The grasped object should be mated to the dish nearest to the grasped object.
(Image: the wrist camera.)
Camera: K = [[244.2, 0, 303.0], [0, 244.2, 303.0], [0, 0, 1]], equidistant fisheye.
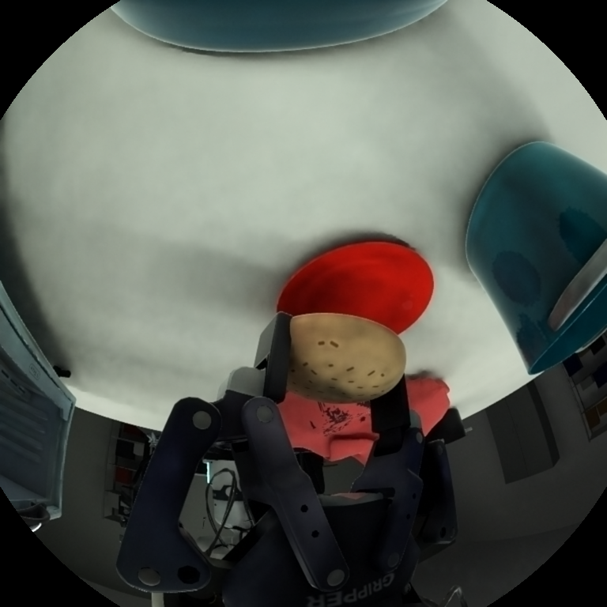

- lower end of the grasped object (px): [335, 349]
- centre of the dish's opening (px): [359, 312]
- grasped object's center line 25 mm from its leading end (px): [330, 398]
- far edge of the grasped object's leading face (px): [344, 373]
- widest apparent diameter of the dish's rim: 139 px
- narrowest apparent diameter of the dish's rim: 86 px
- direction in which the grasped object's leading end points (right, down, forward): [0.15, -0.80, 0.58]
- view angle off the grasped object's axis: 64°
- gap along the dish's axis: 30.6 mm
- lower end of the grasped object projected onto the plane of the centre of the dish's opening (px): [326, 303]
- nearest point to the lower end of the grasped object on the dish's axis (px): [371, 355]
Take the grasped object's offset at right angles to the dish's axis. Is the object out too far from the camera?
No
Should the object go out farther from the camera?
Yes
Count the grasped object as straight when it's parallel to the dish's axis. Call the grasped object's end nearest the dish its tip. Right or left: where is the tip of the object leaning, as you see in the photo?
right
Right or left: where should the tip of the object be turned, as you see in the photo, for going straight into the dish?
left
